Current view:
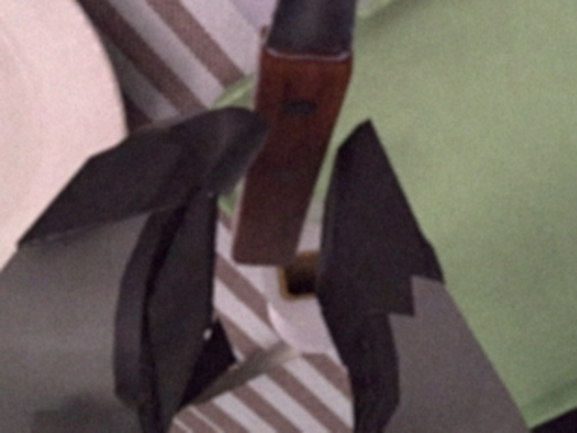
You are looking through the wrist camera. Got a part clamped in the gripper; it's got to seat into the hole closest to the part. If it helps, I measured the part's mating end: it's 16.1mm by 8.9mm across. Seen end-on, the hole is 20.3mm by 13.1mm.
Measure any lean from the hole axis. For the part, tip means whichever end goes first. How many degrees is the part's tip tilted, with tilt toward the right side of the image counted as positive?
-7.3°
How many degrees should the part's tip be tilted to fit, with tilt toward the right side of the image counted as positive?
7.3°
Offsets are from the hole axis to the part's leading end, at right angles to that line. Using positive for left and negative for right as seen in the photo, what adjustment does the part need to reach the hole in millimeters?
-14.3 mm
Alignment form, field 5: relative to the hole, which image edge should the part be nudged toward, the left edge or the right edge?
Right edge
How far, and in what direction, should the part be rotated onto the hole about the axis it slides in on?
6.5 degrees counterclockwise
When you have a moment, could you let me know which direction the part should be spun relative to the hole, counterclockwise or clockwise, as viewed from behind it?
Counterclockwise
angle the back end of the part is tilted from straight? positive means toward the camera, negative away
+3.2°
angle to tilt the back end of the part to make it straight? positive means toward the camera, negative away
-3.2°
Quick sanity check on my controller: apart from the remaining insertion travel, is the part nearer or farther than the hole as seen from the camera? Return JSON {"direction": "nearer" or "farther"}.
{"direction": "nearer"}
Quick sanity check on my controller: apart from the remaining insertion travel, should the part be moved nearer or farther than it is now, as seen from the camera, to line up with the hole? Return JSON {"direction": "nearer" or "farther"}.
{"direction": "farther"}
